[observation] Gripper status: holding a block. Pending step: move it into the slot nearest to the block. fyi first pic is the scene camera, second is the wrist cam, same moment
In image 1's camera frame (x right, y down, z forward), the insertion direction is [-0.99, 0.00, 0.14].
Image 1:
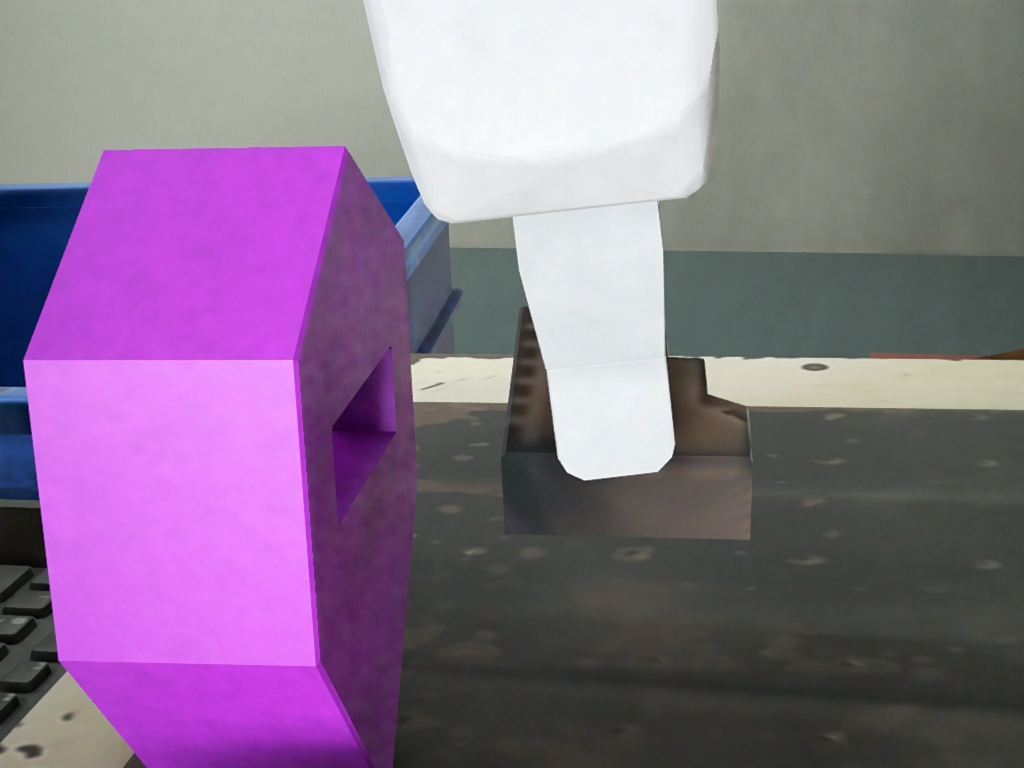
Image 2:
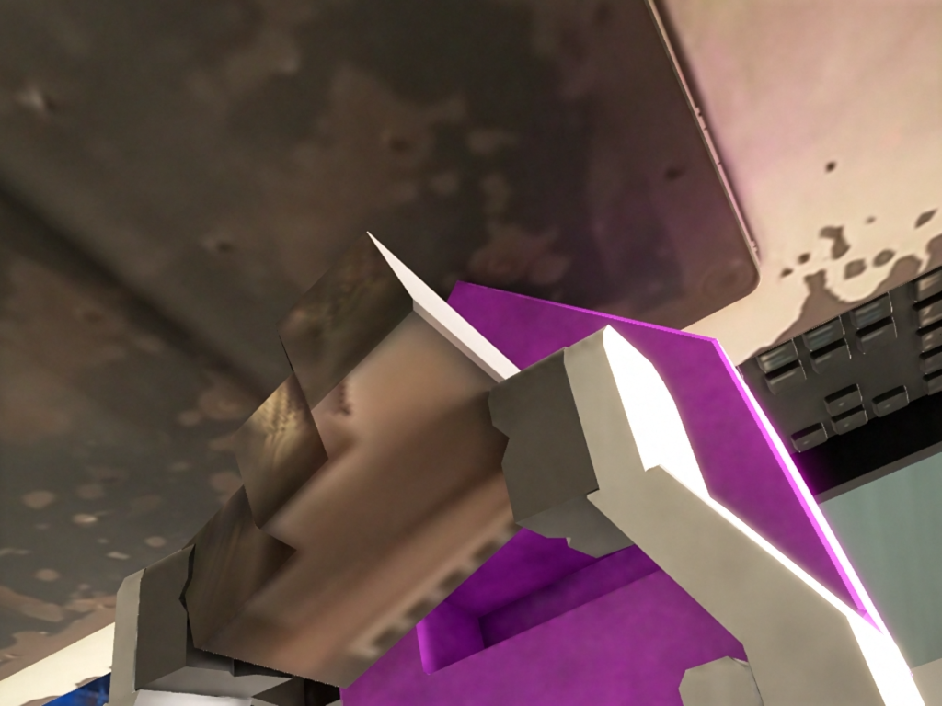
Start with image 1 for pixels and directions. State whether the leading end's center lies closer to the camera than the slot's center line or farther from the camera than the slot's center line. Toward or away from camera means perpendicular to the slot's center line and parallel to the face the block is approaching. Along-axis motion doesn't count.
farther

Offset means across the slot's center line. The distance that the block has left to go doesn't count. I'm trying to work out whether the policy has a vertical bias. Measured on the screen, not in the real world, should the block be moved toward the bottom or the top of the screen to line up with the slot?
Bottom

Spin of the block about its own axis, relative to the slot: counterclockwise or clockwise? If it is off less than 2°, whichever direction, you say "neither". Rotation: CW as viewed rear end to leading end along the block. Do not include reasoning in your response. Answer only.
counterclockwise

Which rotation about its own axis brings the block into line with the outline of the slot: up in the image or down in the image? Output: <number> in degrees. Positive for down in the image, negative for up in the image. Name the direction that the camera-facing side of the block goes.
-16

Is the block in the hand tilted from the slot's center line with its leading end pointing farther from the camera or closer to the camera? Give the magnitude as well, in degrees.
3° closer

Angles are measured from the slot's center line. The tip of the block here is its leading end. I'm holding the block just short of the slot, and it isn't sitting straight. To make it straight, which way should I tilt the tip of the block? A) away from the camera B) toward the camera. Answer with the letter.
A

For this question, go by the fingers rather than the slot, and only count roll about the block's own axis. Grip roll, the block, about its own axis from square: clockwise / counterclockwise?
counterclockwise
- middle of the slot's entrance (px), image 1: (366, 429)
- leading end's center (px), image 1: (512, 413)
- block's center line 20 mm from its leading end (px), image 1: (627, 413)
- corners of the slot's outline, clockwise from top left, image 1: (391, 344), (396, 431), (338, 526), (331, 427)
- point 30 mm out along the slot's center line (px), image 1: (536, 430)
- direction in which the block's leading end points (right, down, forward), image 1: [-1.00, 0.00, 0.08]
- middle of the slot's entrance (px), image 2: (537, 571)
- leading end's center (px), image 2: (446, 538)
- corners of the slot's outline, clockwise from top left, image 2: (409, 584), (654, 462), (693, 554), (424, 676)
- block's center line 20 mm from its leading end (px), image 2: (353, 489)
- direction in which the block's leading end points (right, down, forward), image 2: [0.58, 0.47, 0.67]
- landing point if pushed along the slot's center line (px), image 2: (531, 588)
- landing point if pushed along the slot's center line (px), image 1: (368, 413)
